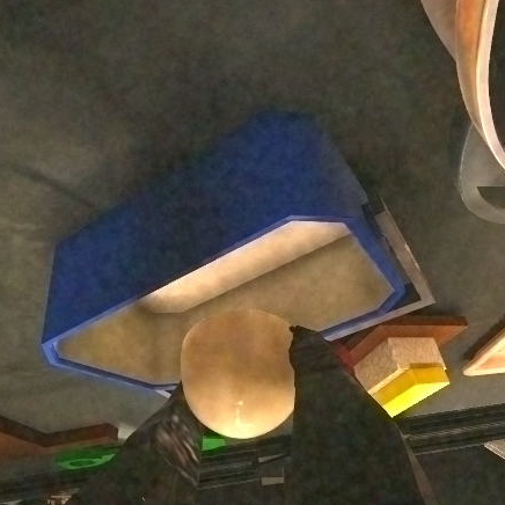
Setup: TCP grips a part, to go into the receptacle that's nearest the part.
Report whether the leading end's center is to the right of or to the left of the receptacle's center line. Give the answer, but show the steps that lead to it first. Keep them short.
Leading end at [242, 349], receptacle at [223, 329]
Gap along the axis ≈ 13.0 mm
Pushed straight in, it lands at [237, 314]
Its miss has a component of 16.2 px to the right
Scale that way ≈ 2.84 px/mm
Offset = 16.2 / 2.84 = 5.7 mm
=> Right

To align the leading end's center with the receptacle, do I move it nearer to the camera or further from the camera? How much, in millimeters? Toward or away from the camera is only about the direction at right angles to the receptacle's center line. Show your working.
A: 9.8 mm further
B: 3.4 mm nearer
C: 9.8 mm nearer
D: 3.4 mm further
Leading end at [242, 349], receptacle at [223, 329]
Gap along the axis ≈ 13.0 mm
Pushed straight in, it lands at [237, 314]
Its miss has a component of 12.7 px nearer to the camera
Scale that way ≈ 1.3 px/mm
Offset = 12.7 / 1.3 = 9.8 mm
=> A

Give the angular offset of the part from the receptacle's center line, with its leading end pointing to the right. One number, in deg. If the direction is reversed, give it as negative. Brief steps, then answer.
Leading end at [242, 349]
20 mm back along its center line: [243, 402]
If it were straight, that would be at [250, 410]
The difference has a component of 6.3 px to the left
At about 3.39 px/mm, that's 6.3 / 3.39 = 1.9 mm
Its back end leans asin(1.9 / 20) = 5° that way, so its leading end points to the right
=> 5

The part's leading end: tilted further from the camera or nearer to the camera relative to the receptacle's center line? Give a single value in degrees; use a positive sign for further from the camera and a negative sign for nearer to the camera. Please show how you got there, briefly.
If it were straight, the part would be seen about 67° from end-on
It's seen about 50° from end-on
Its back end leans 67 - 50 = 17° nearer to the camera, so its leading end points further from the camera
=> 17
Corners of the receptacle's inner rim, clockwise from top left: [30, 355], [329, 203], [406, 304], [169, 393]
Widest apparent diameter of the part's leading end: 119 px
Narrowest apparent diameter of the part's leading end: 78 px
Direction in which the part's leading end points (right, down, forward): [-0.04, -0.64, 0.76]
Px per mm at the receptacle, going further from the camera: 1.2
